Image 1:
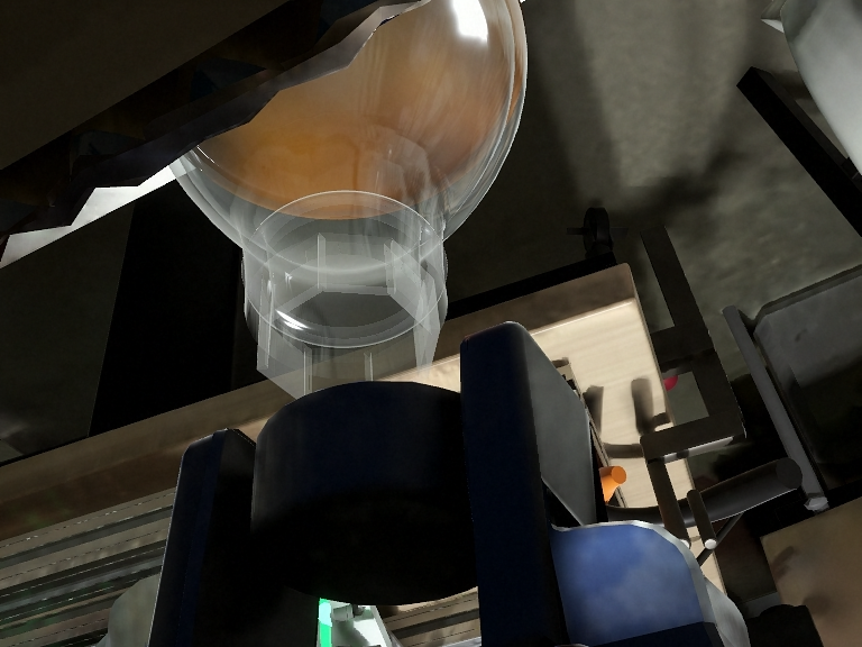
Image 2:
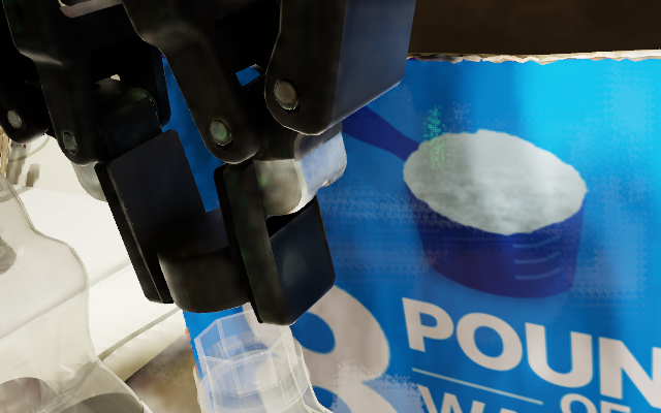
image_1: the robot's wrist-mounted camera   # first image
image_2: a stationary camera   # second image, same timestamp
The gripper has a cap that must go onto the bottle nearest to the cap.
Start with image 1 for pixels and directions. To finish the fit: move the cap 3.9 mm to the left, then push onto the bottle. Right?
No. Swing the cap's back end 4° to the right and 6° nearer to the camera, pivoting on its leading end. Then make that move, and guide it straight on.
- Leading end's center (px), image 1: (384,452)
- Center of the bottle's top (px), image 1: (346,350)
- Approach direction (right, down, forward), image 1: [-0.09, -0.71, 0.70]
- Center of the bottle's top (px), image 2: (241,334)
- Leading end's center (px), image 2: (235,277)
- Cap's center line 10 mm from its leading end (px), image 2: (221,240)
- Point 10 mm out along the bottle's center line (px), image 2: (233,299)
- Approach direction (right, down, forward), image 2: [0.15, 0.91, 0.39]
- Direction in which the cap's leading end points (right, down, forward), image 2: [0.27, 0.89, 0.36]
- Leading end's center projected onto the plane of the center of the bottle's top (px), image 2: (249,340)
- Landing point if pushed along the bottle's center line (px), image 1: (376,345)
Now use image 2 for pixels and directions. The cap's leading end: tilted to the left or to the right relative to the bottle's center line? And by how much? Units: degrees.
Right, 7°
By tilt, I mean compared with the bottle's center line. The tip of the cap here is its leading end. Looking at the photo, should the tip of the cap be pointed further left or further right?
It should be pointed further left.
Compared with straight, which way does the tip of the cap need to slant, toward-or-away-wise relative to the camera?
Away from the camera
